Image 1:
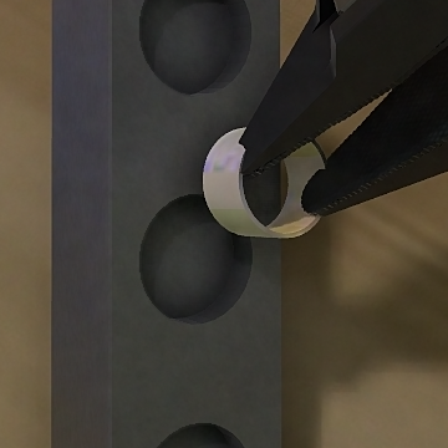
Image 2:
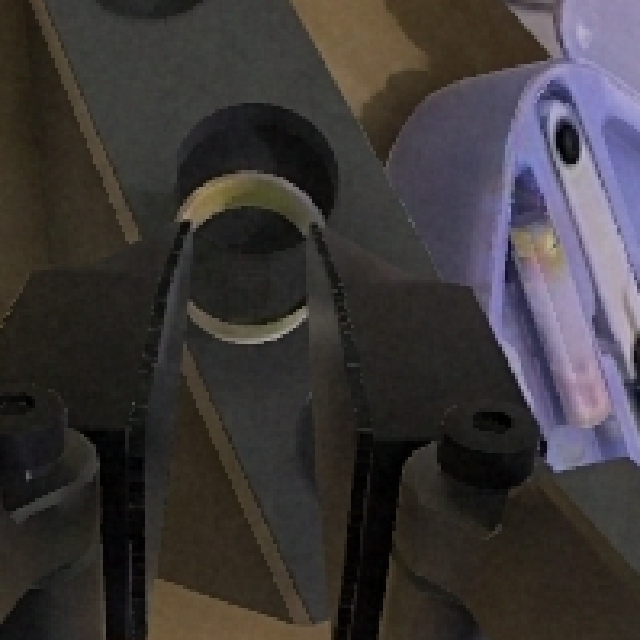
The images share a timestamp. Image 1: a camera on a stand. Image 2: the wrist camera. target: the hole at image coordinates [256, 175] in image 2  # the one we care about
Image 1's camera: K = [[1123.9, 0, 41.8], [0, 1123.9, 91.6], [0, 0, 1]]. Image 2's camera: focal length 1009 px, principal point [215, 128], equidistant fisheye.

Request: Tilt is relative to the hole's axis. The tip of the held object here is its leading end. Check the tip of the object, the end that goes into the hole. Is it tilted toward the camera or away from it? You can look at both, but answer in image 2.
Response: Away from it
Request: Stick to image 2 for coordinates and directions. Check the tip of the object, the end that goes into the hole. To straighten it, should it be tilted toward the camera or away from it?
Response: Toward the camera
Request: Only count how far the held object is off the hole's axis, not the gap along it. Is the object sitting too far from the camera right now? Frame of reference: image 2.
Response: No
